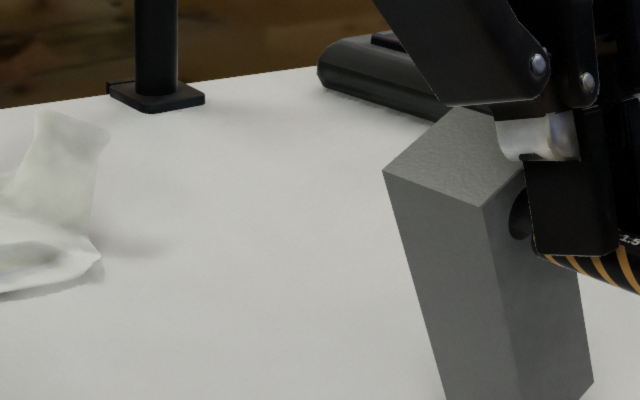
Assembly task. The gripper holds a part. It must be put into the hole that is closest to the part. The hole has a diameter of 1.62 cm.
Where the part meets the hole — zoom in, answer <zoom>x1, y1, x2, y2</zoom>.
<zoom>450, 100, 640, 290</zoom>
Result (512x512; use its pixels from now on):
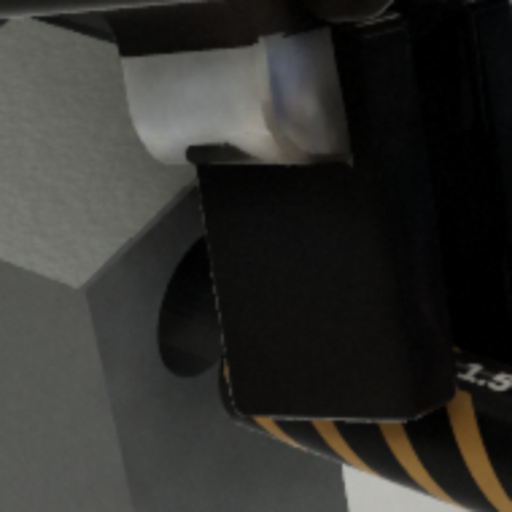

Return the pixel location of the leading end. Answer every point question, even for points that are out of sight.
(257, 355)

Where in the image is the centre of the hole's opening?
(206, 302)

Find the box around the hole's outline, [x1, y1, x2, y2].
[157, 227, 254, 377]

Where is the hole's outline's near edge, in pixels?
(166, 287)

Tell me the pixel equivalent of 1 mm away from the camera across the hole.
5.2

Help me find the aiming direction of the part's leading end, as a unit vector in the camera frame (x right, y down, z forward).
[-0.70, -0.28, 0.66]

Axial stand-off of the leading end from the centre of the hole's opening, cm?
0.77 cm

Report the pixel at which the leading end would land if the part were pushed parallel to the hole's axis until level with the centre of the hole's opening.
(195, 331)

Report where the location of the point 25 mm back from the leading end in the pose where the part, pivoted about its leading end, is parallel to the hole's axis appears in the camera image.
(474, 438)

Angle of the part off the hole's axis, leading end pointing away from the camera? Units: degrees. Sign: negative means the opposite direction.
0

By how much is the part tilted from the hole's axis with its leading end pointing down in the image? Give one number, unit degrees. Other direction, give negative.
1

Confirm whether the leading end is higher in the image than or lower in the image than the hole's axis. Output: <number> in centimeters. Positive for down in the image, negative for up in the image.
0.32

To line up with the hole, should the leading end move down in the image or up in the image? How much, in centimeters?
up, 0.32 cm
